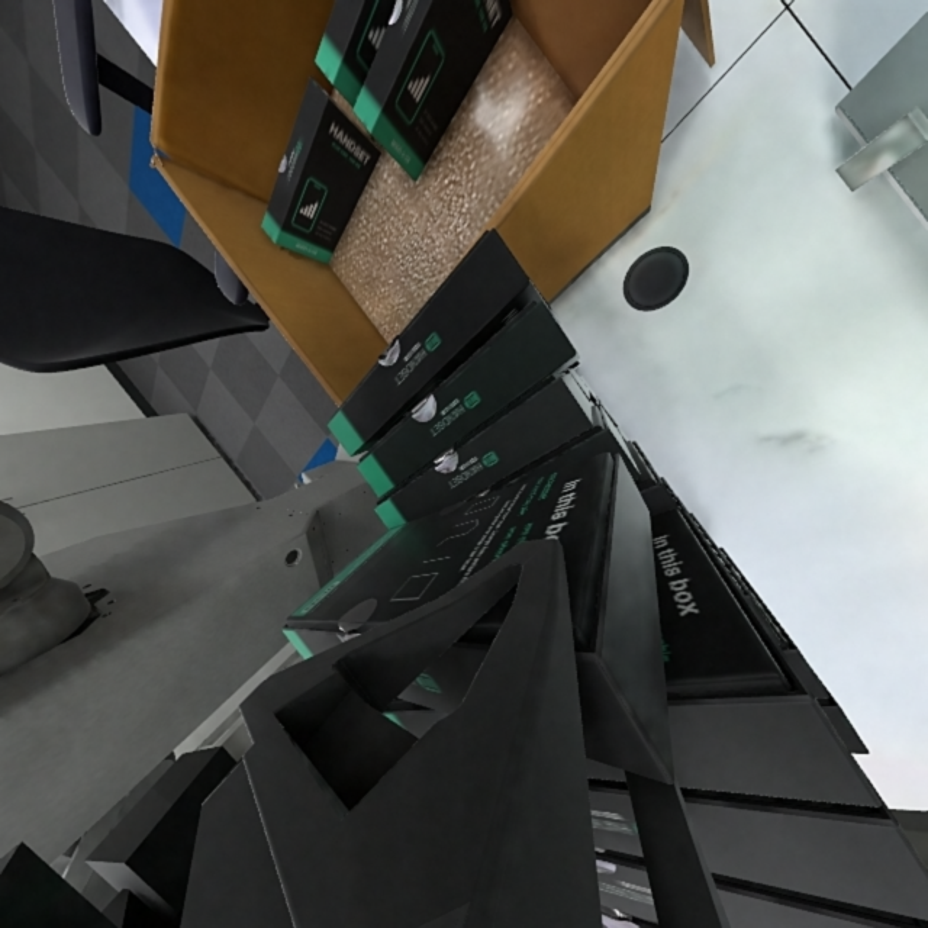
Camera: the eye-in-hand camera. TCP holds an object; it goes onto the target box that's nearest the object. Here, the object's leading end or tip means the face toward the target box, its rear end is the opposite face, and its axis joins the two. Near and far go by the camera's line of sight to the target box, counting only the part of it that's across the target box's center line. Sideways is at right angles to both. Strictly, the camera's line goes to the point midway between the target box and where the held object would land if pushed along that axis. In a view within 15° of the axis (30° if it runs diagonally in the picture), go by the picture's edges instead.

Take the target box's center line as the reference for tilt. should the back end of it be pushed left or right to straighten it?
right

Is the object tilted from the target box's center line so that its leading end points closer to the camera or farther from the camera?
Closer

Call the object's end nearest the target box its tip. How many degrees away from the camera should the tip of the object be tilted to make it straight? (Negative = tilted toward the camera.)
9°

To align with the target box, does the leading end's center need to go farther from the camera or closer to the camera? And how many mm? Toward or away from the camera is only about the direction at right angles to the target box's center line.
Farther, 2.1 mm

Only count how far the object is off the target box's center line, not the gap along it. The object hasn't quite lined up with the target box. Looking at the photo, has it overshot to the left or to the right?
It has overshot to the left.

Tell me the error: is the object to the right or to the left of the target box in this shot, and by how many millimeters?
To the left, 5.8 millimeters

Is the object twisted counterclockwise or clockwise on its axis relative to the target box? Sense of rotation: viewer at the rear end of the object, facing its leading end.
Clockwise

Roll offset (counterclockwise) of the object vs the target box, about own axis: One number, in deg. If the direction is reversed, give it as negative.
-6

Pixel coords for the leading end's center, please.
[483, 521]

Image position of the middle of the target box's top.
[495, 516]

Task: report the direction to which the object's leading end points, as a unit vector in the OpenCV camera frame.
[0.47, -0.41, 0.78]

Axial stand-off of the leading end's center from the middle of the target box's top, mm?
16.1 mm

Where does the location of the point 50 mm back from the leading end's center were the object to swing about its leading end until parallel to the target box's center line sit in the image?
[454, 564]

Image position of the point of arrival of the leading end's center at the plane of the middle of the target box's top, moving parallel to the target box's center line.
[490, 510]
